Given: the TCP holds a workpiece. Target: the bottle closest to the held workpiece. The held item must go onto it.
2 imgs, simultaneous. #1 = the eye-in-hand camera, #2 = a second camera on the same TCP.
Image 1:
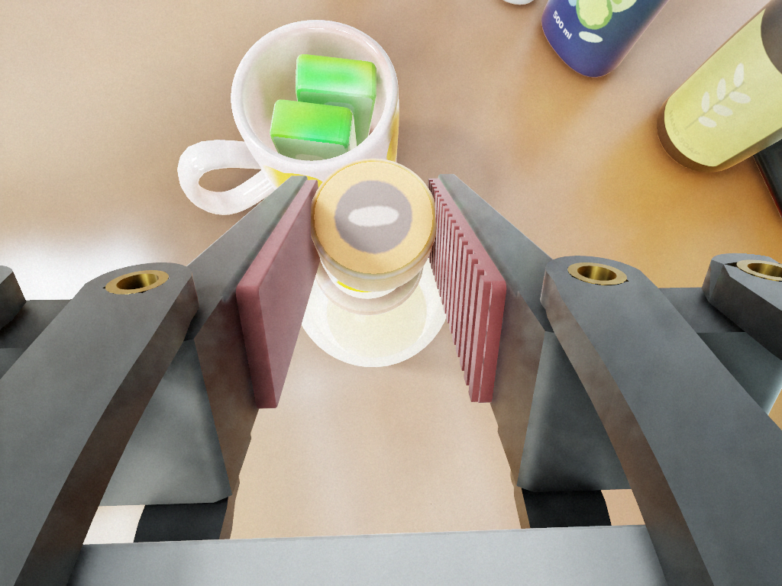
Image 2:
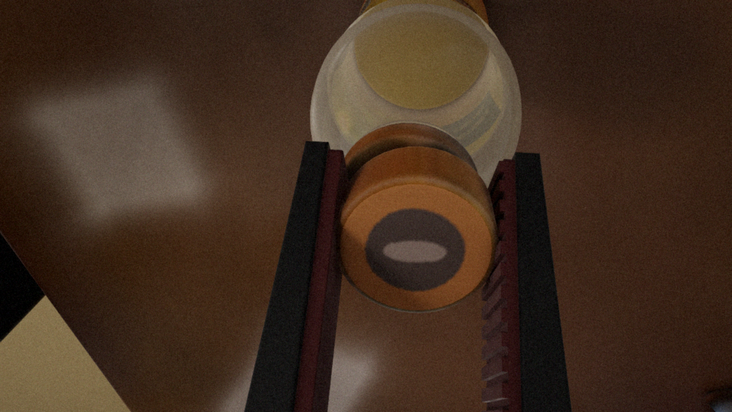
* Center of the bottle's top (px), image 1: [367, 255]
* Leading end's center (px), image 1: [374, 234]
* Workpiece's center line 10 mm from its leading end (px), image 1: [373, 221]
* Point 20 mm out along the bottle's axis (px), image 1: [364, 236]
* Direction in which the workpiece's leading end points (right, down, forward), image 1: [-0.03, 0.20, 0.98]
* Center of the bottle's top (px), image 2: [406, 201]
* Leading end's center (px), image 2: [415, 215]
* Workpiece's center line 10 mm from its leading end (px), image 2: [414, 241]
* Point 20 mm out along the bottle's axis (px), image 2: [401, 251]
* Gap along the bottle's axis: 11.1 mm
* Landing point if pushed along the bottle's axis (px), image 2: [417, 190]
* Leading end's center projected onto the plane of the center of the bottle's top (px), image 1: [375, 245]
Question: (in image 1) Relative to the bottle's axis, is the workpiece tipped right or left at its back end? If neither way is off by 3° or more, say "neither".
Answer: neither
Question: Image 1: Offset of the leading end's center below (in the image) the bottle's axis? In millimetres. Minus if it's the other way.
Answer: -3.3
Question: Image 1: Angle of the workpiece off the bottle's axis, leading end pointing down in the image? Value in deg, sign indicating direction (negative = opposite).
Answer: 2
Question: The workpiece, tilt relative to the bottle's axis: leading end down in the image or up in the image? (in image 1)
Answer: Down
